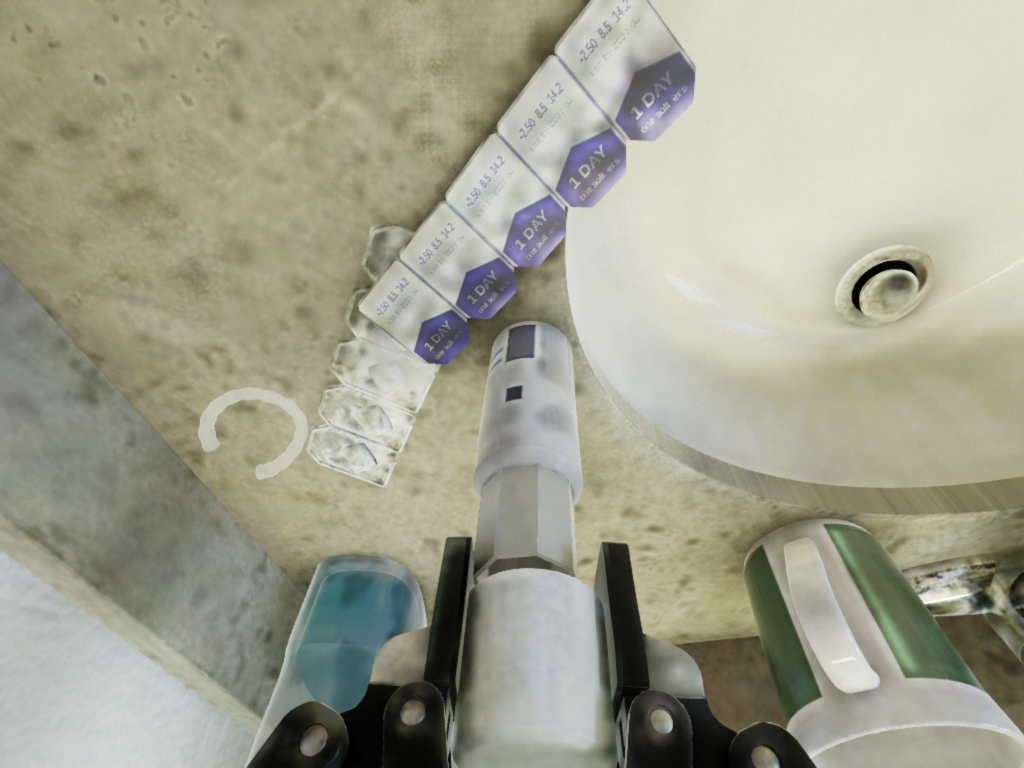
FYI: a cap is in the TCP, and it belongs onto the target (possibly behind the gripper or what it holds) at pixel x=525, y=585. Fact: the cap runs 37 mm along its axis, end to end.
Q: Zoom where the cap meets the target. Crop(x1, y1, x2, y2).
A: crop(330, 388, 710, 768)
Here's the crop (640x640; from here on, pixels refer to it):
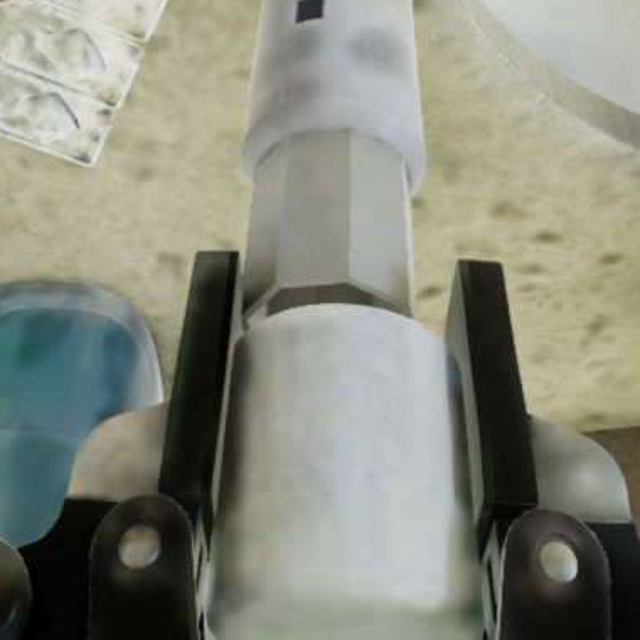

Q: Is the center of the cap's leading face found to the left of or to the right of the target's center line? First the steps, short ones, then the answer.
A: Leading end at x=343, y=363, target at x=328, y=332
Gap along the axis ≈ 7.5 mm
Pushed straight on, it lands at x=344, y=320
Its miss has a component of 15.6 px to the right
Scale that way ≈ 6.17 px/mm
Offset = 15.6 / 6.17 = 2.5 mm
=> right

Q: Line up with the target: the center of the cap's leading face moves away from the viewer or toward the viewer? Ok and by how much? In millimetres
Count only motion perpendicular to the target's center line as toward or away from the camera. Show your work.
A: Leading end at x=343, y=363, target at x=328, y=332
Gap along the axis ≈ 7.5 mm
Pushed straight on, it lands at x=344, y=320
Its miss has a component of 12.9 px toward the viewer
Scale that way ≈ 3.63 px/mm
Offset = 12.9 / 3.63 = 3.6 mm
=> 3.6 mm away
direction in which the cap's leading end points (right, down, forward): [0.05, -0.60, 0.80]
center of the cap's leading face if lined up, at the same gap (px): x=327, y=375
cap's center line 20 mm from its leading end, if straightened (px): x=342, y=499
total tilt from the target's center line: 1 degree
